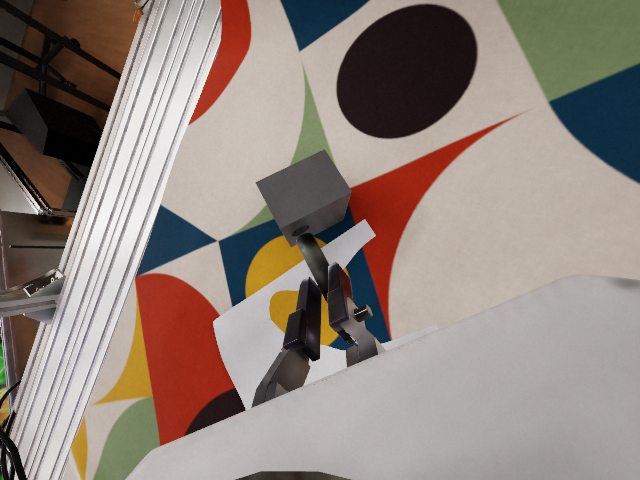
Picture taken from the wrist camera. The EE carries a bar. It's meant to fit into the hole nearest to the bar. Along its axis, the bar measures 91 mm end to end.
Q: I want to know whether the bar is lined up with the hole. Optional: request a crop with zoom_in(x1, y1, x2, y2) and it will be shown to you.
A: zoom_in(270, 210, 370, 310)
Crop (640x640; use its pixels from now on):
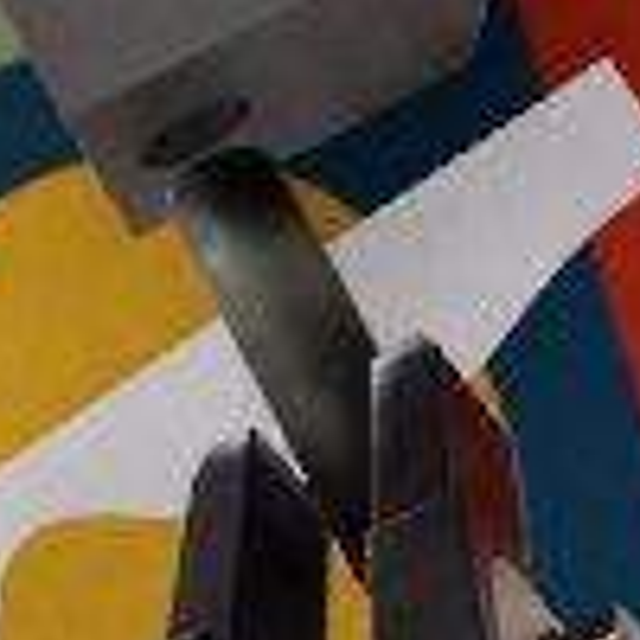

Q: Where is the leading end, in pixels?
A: [207, 158]

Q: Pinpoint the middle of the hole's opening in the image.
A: [195, 134]

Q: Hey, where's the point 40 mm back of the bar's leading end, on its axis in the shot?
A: [357, 441]

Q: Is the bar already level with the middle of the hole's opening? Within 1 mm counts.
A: No

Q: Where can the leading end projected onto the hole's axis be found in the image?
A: [207, 154]

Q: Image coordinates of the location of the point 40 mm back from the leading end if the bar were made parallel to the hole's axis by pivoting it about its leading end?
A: [361, 438]

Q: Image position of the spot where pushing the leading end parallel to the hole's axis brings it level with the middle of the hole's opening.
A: [196, 138]

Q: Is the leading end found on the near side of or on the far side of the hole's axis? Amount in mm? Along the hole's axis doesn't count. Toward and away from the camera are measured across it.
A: Can't tell exactly from this view: probably between 6 mm to the near side and 6 mm to the far side. A closer look or another angle would help.
